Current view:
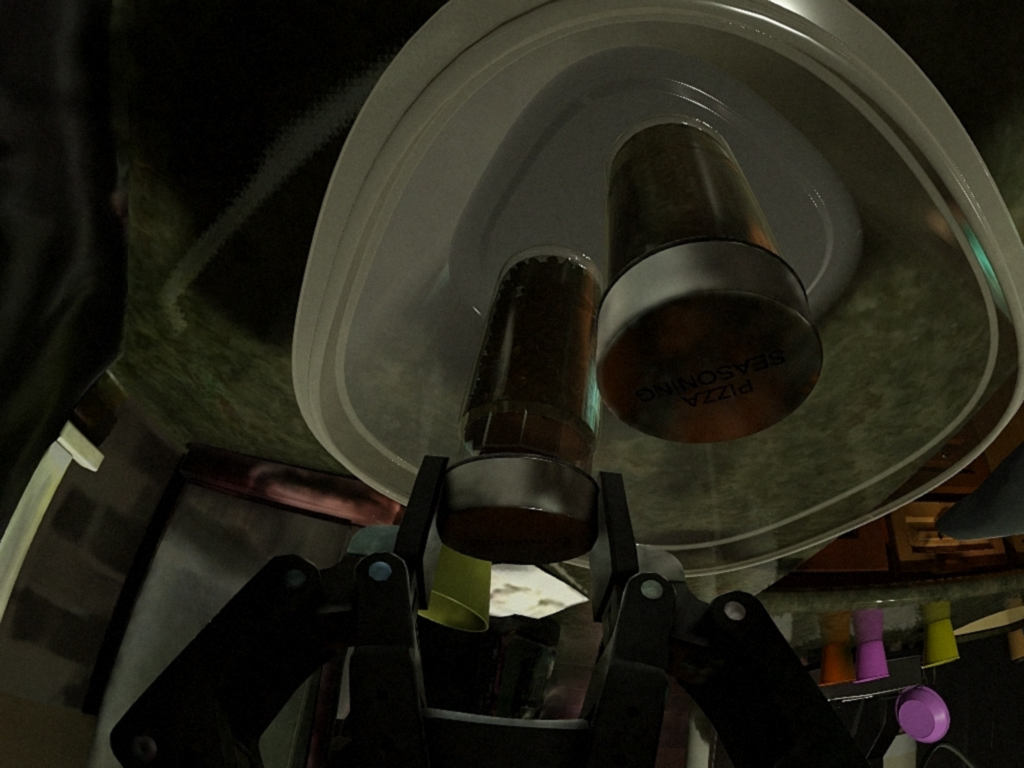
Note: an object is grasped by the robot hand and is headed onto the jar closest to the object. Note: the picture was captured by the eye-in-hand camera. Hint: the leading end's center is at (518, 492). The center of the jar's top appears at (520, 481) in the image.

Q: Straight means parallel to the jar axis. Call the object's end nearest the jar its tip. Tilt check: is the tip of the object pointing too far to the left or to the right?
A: left
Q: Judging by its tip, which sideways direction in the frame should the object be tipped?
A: Right
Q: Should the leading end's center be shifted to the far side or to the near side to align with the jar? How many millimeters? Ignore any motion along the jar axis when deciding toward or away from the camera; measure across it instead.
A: near side, 3 mm
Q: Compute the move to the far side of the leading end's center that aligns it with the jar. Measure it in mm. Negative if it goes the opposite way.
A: -3
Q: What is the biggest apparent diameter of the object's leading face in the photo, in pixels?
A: 162 px
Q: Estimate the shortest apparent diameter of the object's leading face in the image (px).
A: 72 px
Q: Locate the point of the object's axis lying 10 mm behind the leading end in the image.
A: (515, 525)
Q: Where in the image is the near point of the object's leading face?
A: (525, 451)
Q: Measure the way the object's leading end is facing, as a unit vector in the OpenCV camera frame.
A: [0.08, -0.77, 0.63]
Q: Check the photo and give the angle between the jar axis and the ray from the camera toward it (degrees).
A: 62.8°
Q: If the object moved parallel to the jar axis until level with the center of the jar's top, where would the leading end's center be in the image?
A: (519, 486)
